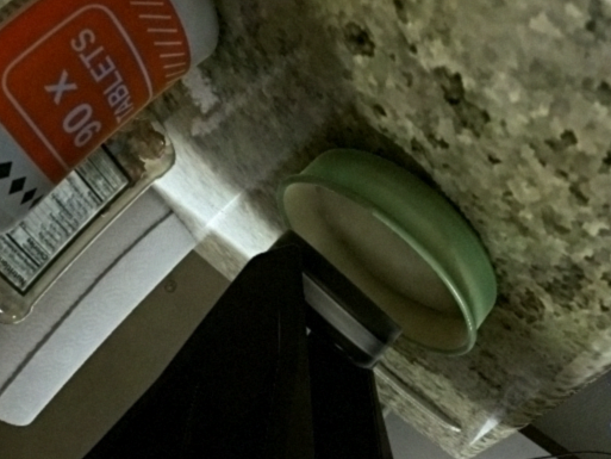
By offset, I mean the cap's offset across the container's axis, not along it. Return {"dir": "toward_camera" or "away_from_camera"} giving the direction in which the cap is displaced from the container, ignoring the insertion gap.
{"dir": "toward_camera"}
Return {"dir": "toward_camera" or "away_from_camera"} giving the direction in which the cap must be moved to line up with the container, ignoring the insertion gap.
{"dir": "away_from_camera"}
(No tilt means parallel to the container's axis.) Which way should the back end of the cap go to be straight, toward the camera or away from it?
Toward the camera, by 16°.
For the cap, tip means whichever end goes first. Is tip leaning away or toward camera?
toward
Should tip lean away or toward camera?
away
